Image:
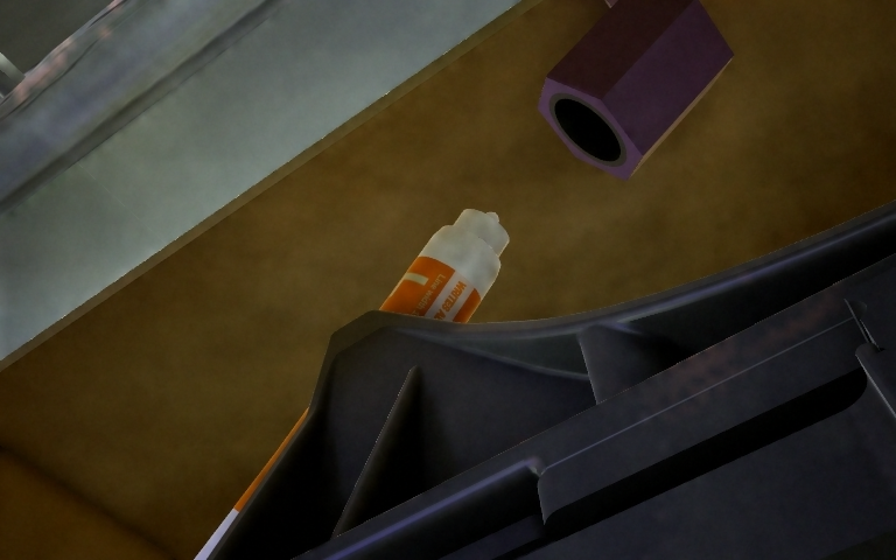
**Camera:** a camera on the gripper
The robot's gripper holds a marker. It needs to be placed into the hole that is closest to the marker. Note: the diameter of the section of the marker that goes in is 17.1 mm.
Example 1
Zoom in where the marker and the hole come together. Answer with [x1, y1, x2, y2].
[350, 80, 750, 480]
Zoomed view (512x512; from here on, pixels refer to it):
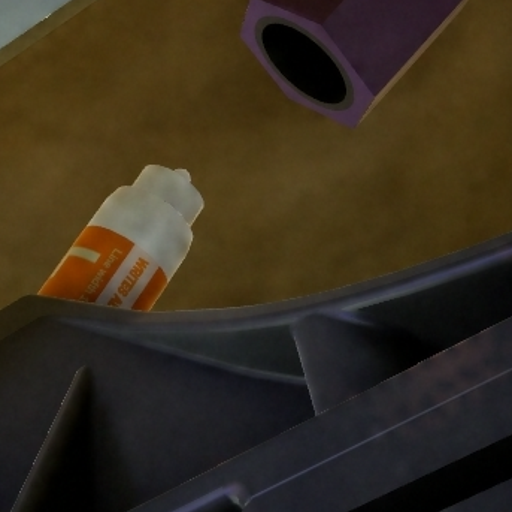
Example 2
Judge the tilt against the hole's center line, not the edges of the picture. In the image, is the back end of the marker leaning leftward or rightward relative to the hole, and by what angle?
Rightward, 7.4°
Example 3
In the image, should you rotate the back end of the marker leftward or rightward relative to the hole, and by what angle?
Leftward, 7.4°
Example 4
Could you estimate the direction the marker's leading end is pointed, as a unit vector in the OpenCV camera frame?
[0.54, -0.77, 0.33]
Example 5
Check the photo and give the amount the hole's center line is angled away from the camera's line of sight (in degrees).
65.4 degrees
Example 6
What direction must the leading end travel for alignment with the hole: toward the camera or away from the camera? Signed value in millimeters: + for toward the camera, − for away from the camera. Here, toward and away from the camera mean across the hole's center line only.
-10.9
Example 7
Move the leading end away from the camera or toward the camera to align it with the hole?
away
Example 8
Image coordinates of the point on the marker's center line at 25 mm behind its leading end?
(108, 281)
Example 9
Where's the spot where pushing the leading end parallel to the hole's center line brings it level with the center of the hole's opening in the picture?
(310, 36)
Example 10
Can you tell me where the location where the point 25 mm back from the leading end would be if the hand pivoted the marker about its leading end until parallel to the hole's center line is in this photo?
(90, 272)
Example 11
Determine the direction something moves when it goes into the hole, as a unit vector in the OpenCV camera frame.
[0.67, -0.72, 0.19]
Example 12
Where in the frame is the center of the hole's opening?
(303, 64)
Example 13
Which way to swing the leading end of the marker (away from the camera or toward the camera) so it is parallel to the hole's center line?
toward
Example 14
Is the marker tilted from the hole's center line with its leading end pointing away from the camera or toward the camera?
away
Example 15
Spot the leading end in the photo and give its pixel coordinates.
(185, 171)
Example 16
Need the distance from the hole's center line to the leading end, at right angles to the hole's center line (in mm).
11.2 mm
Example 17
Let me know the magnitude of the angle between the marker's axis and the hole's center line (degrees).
11.6 degrees
